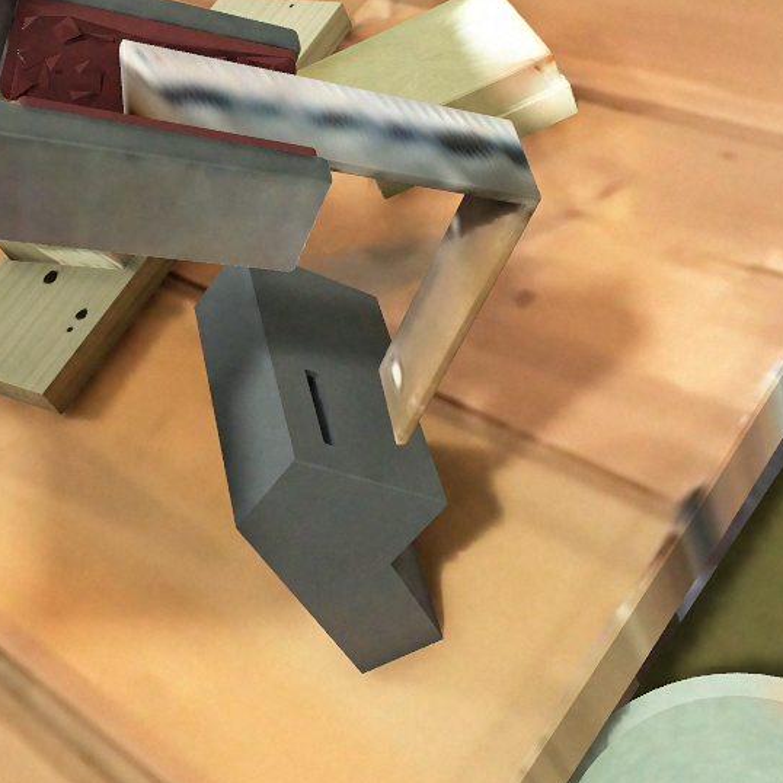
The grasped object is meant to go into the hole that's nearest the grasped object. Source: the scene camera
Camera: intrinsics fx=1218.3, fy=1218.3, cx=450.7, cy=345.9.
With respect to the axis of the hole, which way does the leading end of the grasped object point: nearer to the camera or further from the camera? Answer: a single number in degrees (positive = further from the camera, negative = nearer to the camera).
15
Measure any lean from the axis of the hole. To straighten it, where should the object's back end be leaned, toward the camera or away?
It should be leaned away from the camera.
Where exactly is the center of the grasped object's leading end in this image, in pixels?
x=391, y=406
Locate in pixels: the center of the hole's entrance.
x=322, y=407
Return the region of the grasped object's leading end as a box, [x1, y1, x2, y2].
[377, 368, 406, 446]
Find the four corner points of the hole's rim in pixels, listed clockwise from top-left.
x=304, y=368, x=319, y=373, x=340, y=448, x=324, y=443
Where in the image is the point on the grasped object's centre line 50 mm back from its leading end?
x=499, y=220
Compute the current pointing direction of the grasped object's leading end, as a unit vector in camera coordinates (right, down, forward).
[-0.39, 0.65, 0.65]
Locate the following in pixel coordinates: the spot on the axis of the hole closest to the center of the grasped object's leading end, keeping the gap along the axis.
x=349, y=374
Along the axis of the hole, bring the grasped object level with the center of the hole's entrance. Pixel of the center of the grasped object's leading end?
x=363, y=438
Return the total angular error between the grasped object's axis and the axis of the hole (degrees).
17 degrees
